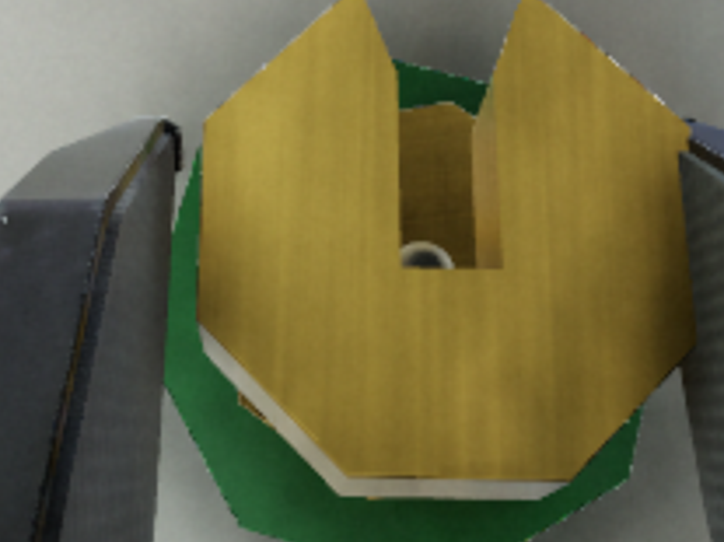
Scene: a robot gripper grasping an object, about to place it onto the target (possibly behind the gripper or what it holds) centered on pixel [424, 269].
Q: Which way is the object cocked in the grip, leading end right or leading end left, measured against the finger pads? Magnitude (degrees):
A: 1° left
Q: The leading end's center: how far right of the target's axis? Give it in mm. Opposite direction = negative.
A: 0
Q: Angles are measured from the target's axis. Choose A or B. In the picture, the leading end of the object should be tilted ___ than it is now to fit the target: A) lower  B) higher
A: B
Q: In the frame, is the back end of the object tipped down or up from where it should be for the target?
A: up
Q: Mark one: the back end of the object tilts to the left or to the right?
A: right
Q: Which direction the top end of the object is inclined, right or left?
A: It is inclined to the right.
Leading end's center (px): [431, 265]
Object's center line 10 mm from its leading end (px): [445, 230]
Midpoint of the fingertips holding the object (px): [436, 122]
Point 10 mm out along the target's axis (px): [432, 253]
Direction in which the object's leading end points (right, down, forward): [0.02, 0.38, 0.92]
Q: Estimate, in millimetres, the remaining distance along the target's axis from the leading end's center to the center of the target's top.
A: Hard to tell from nearly end-on: probably 0 to 6 mm. A side view would settle it.
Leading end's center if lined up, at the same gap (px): [426, 264]
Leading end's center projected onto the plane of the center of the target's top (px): [428, 270]
